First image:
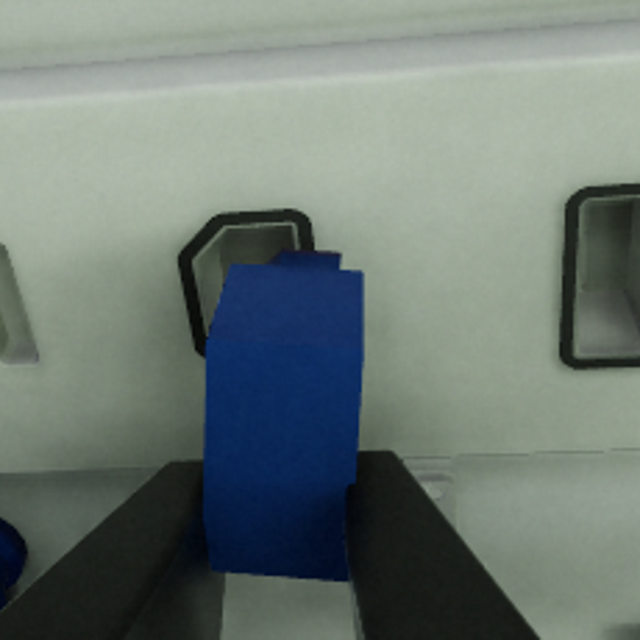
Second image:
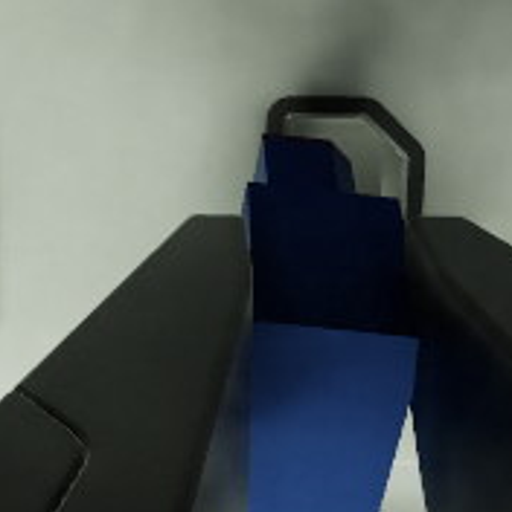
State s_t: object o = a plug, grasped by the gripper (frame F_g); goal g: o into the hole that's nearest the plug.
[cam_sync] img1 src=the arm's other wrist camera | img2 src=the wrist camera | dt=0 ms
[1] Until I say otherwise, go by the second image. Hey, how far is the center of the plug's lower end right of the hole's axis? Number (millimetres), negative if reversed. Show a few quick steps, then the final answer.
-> Leading end at (292, 215), hole at (340, 215)
Gap along the axis ≈ 2.6 mm
Pushed straight in, it lands at (290, 203)
Its miss has a component of 46.1 px left
Scale that way ≈ 11.23 px/mm
Offset = 46.1 / 11.23 = 4.1 mm
Final answer: -4.1
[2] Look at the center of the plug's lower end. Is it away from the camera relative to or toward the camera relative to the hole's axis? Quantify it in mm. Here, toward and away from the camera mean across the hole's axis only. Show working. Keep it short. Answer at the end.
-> The second image: leading end at (292, 215), hole at (340, 215)
The first image: leading end at (298, 325), hole at (255, 303)
Let g be the gap along the axis, d the offset away from the second image's camera, and s the offset to the right in the second image
s ≈ -4.1 mm
In the second image it looks -1.0 mm out along the axis: 0.4 g + 0.91 d + 0.03 s = -1.0
In the first image it looks 1.7 mm out along the axis: 0.63 g - 0.7 d + 0.34 s = 1.7
Solving: g = 2.6 mm, d = -2.1 mm
Final answer: 2.1 mm toward
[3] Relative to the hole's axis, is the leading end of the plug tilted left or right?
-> Right
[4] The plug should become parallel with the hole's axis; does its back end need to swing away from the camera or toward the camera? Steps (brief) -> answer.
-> Leading end at (292, 215)
20 mm back along its center line: (308, 379)
If it were straight, that would be at (312, 321)
The difference has a component of 60.1 px away from the camera
At about 12.12 px/mm, that's 60.1 / 12.12 = 5.0 mm
Its back end leans asin(5.0 / 20) = 14° that way, so its leading end points toward the camera
Final answer: Toward
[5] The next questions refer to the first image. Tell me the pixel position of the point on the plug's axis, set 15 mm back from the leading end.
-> (288, 396)
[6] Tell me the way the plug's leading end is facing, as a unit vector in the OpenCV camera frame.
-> [0.08, -0.30, 0.95]
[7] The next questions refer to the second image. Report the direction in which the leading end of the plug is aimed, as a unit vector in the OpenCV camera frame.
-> [-0.01, -0.47, 0.88]
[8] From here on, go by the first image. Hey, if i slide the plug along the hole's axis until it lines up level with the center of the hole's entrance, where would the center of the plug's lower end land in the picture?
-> (299, 309)
